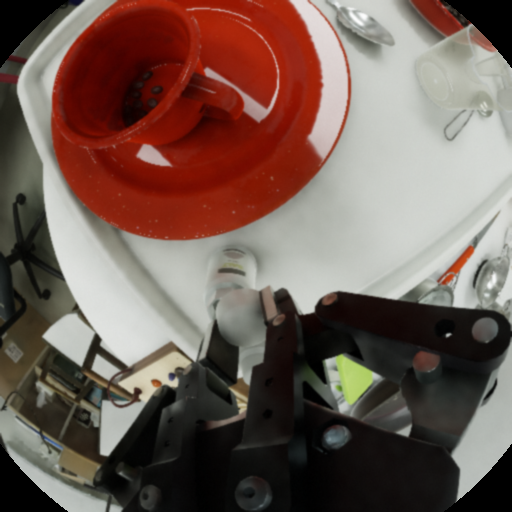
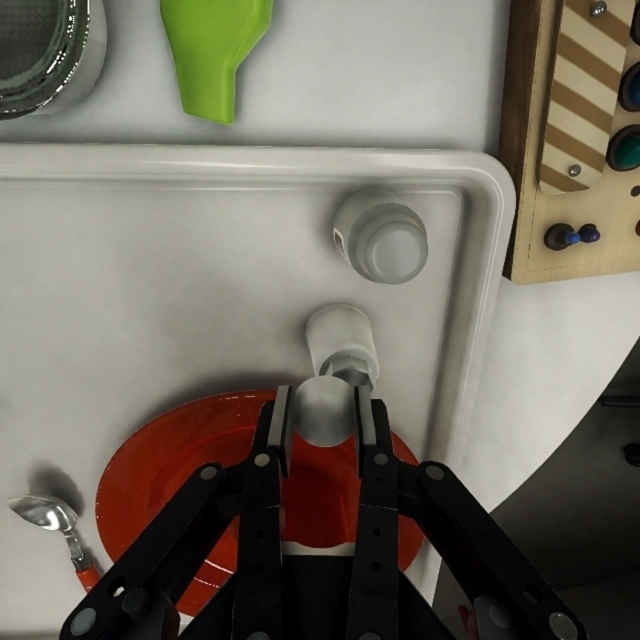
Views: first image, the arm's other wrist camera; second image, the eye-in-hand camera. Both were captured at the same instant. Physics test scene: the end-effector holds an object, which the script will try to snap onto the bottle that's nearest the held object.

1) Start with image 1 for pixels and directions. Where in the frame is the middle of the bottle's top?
[227, 313]

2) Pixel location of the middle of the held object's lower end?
[243, 312]

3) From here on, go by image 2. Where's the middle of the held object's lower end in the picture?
[325, 404]

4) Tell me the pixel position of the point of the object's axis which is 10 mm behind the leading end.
[324, 416]

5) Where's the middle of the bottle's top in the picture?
[351, 388]

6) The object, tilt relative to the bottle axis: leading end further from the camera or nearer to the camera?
Further

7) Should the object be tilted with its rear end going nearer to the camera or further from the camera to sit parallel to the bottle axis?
Further

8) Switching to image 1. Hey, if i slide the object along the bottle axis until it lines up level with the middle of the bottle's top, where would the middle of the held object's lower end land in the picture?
[243, 301]

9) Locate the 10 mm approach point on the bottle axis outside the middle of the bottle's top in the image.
[226, 323]

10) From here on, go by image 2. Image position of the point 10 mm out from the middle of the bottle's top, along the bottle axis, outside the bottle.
[353, 399]

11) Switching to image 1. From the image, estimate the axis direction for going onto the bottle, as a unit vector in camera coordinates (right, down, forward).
[-0.05, -0.39, 0.92]

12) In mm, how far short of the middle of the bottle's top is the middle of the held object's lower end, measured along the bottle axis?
10.9 mm

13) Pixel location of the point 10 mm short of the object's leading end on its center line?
[245, 323]

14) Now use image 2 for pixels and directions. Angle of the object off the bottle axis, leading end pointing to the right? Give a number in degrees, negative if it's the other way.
+4.7

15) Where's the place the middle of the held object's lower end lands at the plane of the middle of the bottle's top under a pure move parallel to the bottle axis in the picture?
[324, 391]

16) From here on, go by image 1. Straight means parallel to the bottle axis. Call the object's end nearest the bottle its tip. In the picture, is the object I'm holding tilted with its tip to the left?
Yes
